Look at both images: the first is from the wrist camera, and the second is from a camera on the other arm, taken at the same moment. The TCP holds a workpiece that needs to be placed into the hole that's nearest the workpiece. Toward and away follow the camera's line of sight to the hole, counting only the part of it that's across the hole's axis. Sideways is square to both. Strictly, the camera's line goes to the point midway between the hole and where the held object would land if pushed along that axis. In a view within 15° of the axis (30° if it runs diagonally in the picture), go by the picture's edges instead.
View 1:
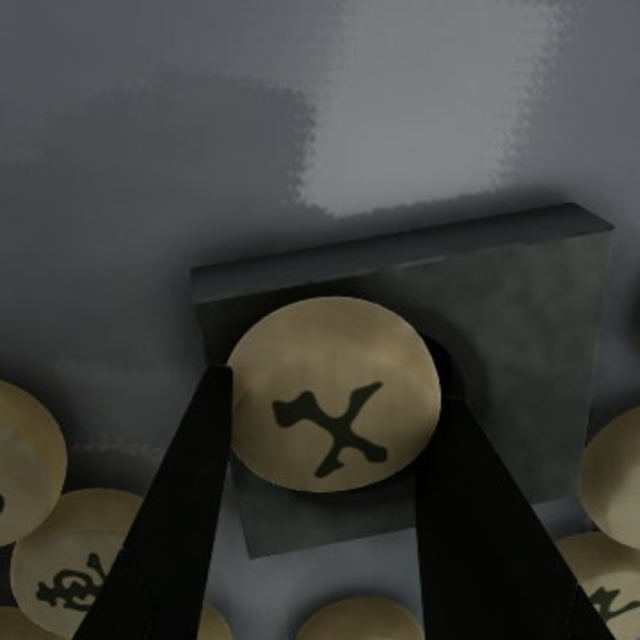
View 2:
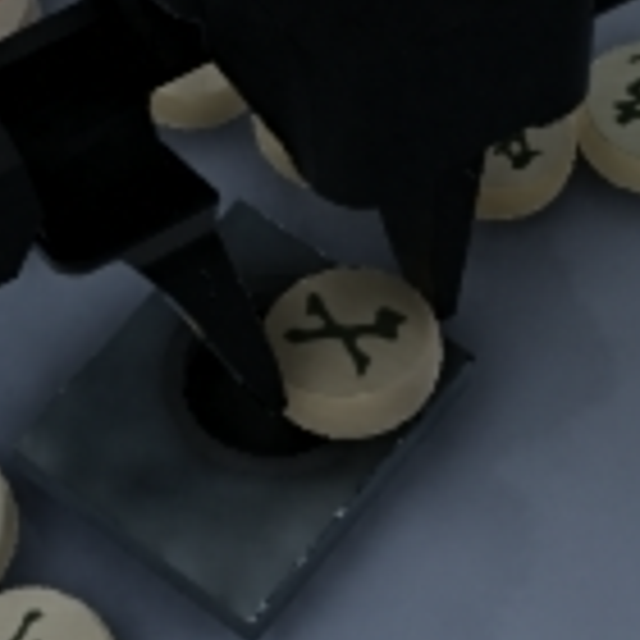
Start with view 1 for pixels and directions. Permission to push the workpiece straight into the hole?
Not yet. Tilt the workpiece's rear end 8.0° to the right and 10.4° nearer to the camera, pivoting on its leading end. Move the workpiece 4.7 mm to the right and 15.7 mm further from the camera. Then slide it straight in.
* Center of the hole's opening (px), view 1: [369, 415]
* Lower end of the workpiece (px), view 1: [325, 373]
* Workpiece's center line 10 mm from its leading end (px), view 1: [331, 414]
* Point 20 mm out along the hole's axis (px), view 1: [398, 482]
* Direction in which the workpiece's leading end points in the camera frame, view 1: [-0.07, -0.68, 0.73]
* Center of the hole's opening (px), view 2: [274, 372]
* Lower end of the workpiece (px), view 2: [353, 371]
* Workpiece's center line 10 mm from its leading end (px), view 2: [348, 341]
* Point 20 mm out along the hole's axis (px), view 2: [271, 327]
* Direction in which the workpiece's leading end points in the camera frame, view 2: [0.11, 0.53, 0.84]
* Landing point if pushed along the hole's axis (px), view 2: [353, 381]
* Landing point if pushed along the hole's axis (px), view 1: [320, 360]
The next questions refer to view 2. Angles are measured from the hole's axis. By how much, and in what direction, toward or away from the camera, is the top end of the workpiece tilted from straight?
11.8° away from the camera
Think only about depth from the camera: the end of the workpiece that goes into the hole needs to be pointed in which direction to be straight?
Away from the camera
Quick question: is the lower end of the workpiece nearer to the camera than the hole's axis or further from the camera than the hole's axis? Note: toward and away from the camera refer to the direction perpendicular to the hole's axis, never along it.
Nearer
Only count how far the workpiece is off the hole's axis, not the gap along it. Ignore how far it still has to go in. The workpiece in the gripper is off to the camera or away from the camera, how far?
To the camera, 2.5 mm.
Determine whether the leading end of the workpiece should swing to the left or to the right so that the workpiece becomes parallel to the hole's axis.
Left
